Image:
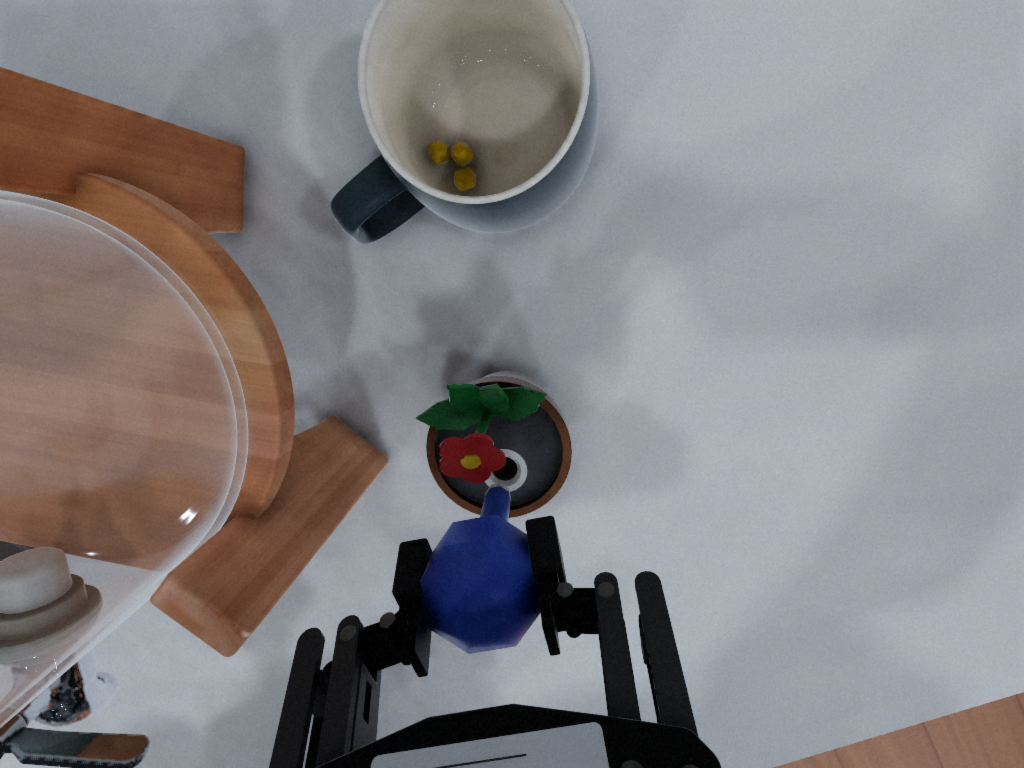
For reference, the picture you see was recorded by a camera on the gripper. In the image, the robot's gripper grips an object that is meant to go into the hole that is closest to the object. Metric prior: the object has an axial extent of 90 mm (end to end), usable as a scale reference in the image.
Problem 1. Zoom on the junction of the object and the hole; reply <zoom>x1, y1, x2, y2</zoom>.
<zoom>440, 430, 560, 550</zoom>
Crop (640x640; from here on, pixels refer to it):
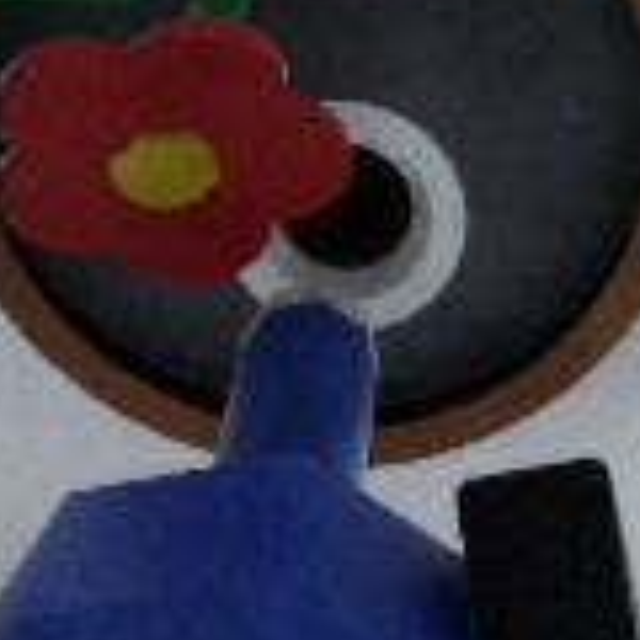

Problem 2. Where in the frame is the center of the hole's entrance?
(341, 217)

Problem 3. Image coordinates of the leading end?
(313, 333)

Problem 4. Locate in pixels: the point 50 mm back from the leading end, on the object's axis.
(264, 610)

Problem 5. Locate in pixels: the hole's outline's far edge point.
(324, 294)

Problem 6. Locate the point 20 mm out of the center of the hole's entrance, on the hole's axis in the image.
(319, 317)

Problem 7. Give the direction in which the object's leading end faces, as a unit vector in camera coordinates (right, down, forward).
[0.04, -0.14, 0.99]

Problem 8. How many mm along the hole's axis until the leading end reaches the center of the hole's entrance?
23.0 mm

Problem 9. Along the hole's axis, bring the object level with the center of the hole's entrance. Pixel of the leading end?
(339, 216)

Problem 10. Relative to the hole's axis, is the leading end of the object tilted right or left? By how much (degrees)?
Left, 1°

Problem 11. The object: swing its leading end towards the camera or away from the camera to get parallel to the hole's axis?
Towards

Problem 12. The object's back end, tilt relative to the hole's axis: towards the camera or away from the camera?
Towards
